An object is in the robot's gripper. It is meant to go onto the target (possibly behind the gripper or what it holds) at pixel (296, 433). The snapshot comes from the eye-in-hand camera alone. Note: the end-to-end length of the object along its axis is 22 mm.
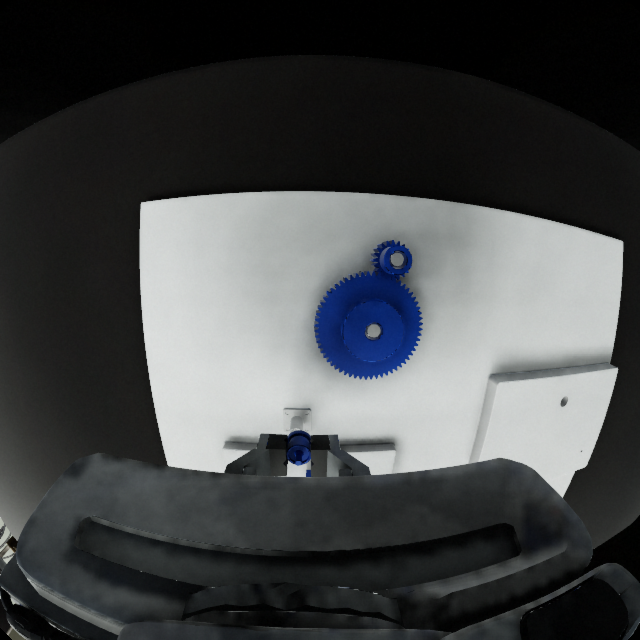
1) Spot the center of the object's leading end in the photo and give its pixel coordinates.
(299, 440)
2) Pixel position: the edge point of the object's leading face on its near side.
(300, 429)
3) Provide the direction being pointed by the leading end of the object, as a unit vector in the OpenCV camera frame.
[-0.04, -0.16, 0.99]
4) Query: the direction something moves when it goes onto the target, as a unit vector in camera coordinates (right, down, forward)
[-0.02, -0.18, 0.98]
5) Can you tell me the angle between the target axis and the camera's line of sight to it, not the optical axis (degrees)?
32°
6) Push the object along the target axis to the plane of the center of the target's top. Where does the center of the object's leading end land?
(300, 431)
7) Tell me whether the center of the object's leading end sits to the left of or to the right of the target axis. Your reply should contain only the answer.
Right
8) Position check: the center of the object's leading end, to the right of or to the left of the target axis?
Right
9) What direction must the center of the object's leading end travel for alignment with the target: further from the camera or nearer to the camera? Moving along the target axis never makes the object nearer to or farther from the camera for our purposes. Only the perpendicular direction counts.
Further
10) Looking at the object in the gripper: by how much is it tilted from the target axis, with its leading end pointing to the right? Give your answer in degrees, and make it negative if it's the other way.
-1
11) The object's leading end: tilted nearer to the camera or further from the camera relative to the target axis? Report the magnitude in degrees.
Further, 2°
